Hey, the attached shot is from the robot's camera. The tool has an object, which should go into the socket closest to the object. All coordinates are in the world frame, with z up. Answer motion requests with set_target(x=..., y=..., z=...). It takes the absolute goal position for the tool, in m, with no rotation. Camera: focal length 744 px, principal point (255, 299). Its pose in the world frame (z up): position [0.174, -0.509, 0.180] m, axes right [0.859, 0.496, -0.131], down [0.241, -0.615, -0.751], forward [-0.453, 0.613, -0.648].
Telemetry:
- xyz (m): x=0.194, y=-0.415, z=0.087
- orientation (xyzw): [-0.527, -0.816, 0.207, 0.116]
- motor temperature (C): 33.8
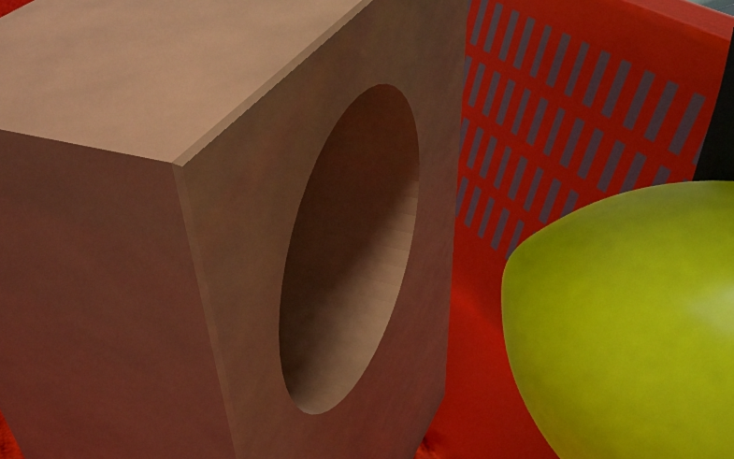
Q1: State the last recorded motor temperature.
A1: 33.8 C
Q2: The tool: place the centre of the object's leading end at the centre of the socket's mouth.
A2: set_target(x=0.169, y=-0.417, z=0.083)
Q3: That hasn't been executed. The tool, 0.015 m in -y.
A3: set_target(x=0.194, y=-0.430, z=0.087)
